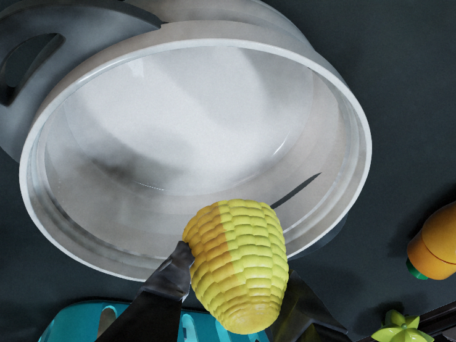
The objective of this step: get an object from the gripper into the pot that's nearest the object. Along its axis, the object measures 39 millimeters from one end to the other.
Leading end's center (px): (230, 229)

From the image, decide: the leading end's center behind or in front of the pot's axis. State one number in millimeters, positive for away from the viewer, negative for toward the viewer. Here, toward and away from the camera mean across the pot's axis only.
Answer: 18
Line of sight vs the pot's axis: 49.5°

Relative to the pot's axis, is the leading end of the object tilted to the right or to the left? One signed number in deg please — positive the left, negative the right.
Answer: 1.5
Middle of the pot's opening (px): (208, 199)
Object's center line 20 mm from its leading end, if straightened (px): (239, 276)
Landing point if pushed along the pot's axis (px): (229, 225)
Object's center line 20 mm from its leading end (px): (240, 274)
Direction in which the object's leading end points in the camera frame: [-0.19, -0.68, 0.71]
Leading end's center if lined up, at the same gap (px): (208, 202)
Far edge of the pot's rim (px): (223, 278)
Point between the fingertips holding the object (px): (236, 259)
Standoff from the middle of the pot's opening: 2 mm

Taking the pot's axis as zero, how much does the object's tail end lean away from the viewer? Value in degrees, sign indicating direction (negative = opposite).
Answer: -2.7

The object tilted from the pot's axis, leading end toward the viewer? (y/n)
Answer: No
